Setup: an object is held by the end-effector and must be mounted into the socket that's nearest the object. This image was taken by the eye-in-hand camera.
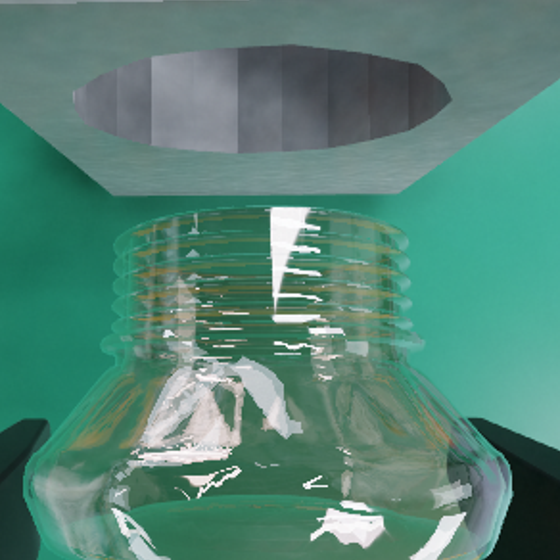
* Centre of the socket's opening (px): [257, 113]
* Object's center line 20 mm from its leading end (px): [260, 379]

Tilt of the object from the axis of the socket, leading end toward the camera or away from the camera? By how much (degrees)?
Away, 10 deg

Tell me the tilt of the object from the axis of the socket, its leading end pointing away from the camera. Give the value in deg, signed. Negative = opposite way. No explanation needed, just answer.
10
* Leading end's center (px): [259, 246]
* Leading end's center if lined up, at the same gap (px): [257, 246]
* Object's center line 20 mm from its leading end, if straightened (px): [259, 378]
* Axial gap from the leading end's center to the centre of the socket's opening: 20.5 mm
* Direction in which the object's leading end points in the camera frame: [0.00, -0.98, 0.20]
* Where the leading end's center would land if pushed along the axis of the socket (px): [258, 113]
